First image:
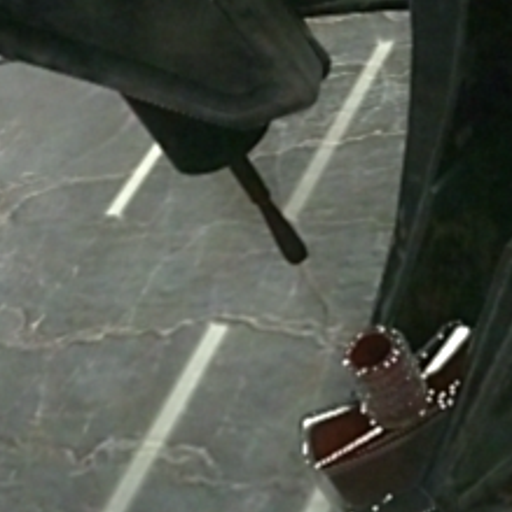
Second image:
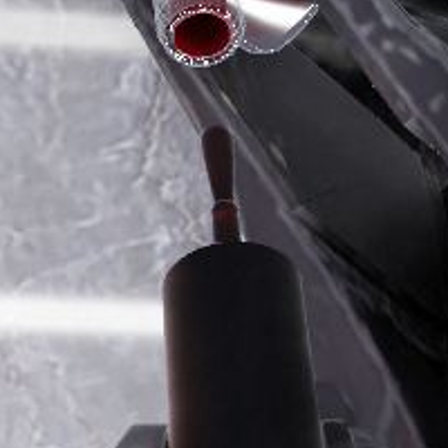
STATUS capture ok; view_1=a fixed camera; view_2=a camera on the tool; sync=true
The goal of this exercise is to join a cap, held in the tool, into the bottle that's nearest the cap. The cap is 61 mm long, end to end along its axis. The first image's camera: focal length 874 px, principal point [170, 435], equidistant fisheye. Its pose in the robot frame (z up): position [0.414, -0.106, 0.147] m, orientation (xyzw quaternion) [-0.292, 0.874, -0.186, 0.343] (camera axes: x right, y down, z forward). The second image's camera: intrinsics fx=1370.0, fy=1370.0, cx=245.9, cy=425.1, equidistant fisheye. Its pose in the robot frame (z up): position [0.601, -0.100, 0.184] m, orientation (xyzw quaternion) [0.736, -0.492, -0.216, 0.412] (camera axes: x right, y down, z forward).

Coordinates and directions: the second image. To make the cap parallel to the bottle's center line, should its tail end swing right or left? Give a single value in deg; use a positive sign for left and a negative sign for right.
-0.7
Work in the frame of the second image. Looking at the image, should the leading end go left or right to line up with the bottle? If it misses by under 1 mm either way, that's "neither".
neither
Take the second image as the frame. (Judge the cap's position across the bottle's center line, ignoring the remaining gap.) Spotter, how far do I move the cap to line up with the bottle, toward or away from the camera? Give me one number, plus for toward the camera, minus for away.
-3.4 mm
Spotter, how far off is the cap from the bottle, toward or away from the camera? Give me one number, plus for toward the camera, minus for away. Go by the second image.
+3.4 mm
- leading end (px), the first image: [299, 258]
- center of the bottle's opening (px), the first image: [370, 349]
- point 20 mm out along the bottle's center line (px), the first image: [326, 270]
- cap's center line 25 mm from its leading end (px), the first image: [220, 137]
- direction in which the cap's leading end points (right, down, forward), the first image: [0.50, 0.51, 0.69]
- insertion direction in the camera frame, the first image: [0.49, 0.52, 0.70]
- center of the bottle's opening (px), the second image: [202, 36]
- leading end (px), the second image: [216, 132]
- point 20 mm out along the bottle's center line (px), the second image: [212, 137]
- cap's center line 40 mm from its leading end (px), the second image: [240, 400]
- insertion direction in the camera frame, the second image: [-0.09, -0.82, 0.57]
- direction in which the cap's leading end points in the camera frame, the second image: [-0.08, -0.81, 0.58]
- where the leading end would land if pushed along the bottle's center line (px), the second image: [203, 15]
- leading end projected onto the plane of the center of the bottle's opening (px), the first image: [352, 348]
